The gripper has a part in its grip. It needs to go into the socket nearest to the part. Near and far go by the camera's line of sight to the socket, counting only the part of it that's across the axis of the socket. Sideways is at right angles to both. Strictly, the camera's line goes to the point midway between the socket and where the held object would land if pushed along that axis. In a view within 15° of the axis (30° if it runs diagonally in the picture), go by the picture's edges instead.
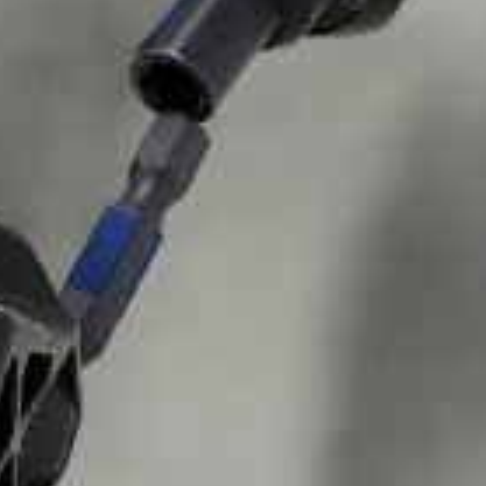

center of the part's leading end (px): (185, 128)
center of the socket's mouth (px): (170, 89)
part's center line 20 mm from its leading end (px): (100, 287)
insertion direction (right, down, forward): [0.43, -0.62, 0.65]
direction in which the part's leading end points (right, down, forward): [0.39, -0.75, 0.53]
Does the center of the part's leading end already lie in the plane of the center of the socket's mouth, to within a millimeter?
yes
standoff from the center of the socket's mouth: 0.5 mm
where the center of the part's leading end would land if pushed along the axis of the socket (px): (187, 125)
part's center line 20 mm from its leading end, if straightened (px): (88, 263)
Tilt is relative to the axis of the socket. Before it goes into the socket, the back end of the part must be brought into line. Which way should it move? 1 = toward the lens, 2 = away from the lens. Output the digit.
1
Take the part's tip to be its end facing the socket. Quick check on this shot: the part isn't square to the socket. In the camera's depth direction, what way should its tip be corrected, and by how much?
Away from the camera, 8°
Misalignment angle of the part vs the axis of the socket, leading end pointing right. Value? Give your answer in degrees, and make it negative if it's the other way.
-7
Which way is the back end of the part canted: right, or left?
It's canted right.
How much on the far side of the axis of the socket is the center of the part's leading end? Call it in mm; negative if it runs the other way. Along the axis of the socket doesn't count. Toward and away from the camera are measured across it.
3.3
